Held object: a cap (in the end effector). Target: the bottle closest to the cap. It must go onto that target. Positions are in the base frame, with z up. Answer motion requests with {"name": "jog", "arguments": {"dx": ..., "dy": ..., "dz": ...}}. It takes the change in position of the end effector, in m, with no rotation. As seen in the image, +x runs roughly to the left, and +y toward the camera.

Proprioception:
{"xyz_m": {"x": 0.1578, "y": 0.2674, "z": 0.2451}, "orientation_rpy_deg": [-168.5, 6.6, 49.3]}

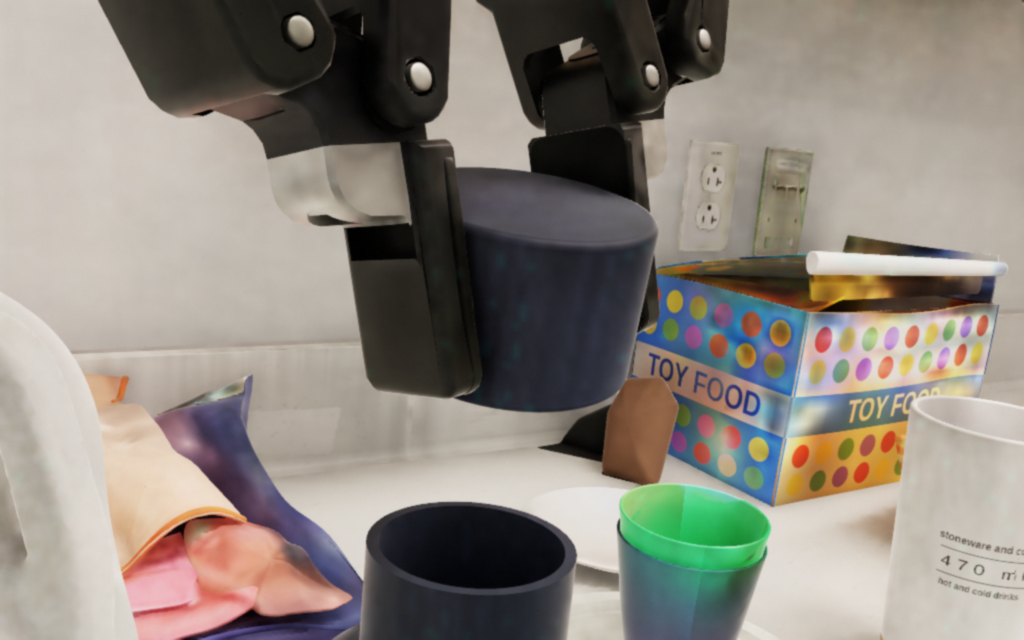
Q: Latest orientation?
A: [-168.5, 6.6, 49.3]
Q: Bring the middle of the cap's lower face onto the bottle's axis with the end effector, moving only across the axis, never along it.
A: {"name": "jog", "arguments": {"dx": 0.0026, "dy": 0.0077, "dz": 0.0000}}
